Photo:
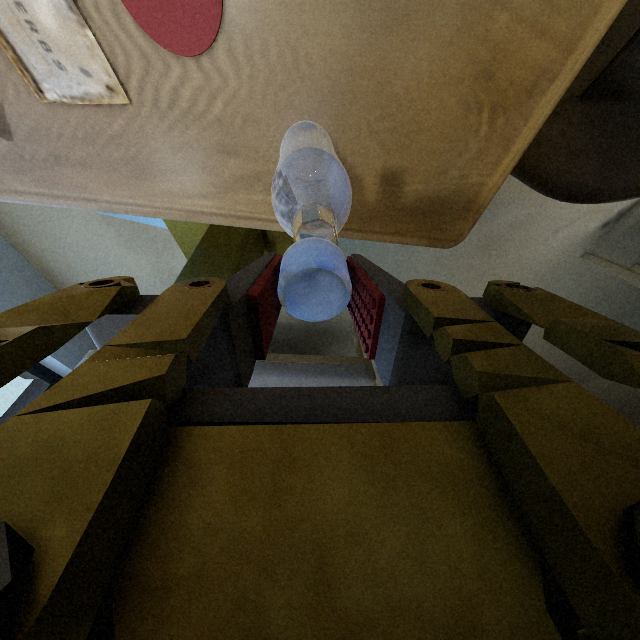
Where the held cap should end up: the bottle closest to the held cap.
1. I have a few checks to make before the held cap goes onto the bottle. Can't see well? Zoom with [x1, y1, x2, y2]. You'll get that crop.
[240, 170, 400, 330]
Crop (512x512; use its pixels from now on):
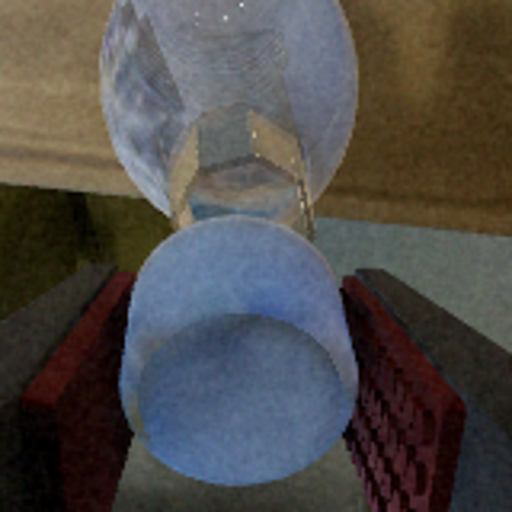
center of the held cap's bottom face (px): [236, 316]
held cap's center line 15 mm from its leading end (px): [239, 372]
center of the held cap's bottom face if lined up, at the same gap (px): [252, 317]

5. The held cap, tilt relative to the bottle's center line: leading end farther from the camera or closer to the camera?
farther

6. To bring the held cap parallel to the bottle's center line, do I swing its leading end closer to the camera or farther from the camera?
closer
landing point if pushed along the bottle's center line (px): [230, 228]
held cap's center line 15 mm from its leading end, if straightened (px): [240, 381]
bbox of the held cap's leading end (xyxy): [131, 212, 340, 401]
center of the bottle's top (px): [244, 228]
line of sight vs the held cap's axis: 29°
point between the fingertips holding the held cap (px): [236, 344]
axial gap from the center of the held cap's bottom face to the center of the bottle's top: 26.7 mm
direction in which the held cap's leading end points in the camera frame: [-0.04, -0.68, 0.73]
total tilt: 6°
